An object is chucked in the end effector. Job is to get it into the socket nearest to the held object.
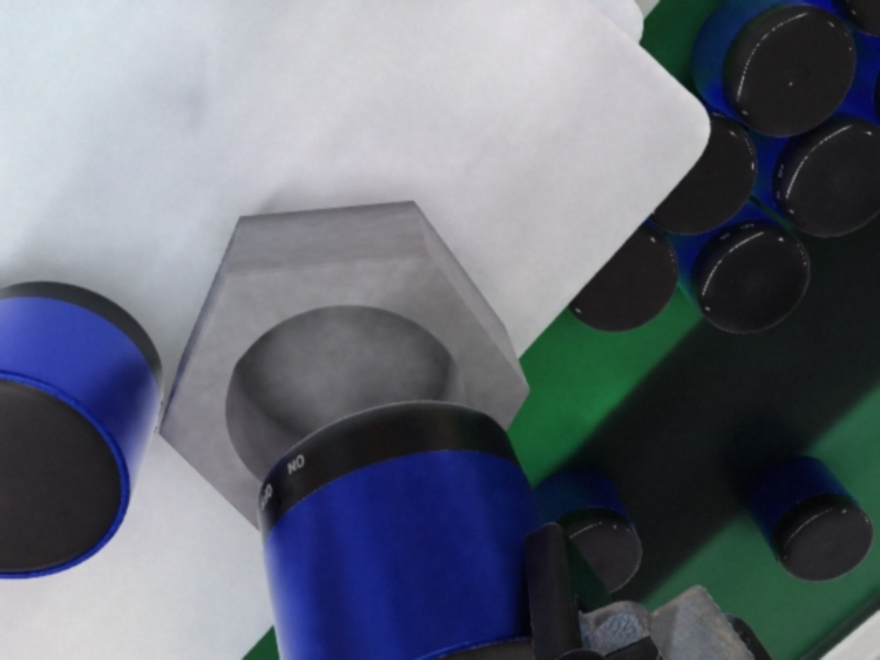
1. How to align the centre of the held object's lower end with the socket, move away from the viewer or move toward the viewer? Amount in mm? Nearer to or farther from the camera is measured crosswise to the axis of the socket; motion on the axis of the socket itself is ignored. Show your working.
Leading end at [382, 467], socket at [347, 413]
Gap along the axis ≈ 25.5 mm
Pushed straight in, it lands at [377, 408]
Its miss has a component of 2.3 px toward the viewer
Scale that way ≈ 3.4 px/mm
Offset = 2.3 / 3.4 = 0.7 mm
Answer: 0.7 mm away
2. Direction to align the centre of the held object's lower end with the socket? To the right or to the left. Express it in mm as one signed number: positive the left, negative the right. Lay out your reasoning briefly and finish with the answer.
Leading end at [382, 467], socket at [347, 413]
Gap along the axis ≈ 25.5 mm
Pushed straight in, it lands at [377, 408]
Its miss has a component of 30.4 px to the right
Scale that way ≈ 4.0 px/mm
Offset = 30.4 / 4.0 = 7.6 mm
Answer: 7.6
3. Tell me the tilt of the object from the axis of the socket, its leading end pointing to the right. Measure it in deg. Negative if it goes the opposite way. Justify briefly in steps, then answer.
Leading end at [382, 467]
30 mm back along its center line: [417, 590]
If it were straight, that would be at [391, 556]
The difference has a component of 25.6 px to the right
At about 4.97 px/mm, that's 25.6 / 4.97 = 5.2 mm
Its rear end leans asin(5.2 / 30) = 10° that way, so its leading end points to the left
Answer: -10
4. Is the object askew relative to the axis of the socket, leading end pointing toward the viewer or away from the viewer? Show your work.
If it were straight, the object would be seen about 35° from end-on
It's seen about 60° from end-on
Its rear end leans 60 - 35 = 25° away from the viewer, so its leading end points toward the viewer
Answer: toward
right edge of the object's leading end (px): [495, 441]
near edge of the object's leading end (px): [389, 398]
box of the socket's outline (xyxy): [226, 305, 466, 509]
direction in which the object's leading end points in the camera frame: [-0.28, -0.75, 0.60]
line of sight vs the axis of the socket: 32 degrees
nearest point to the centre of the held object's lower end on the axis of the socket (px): [349, 472]
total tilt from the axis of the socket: 26 degrees
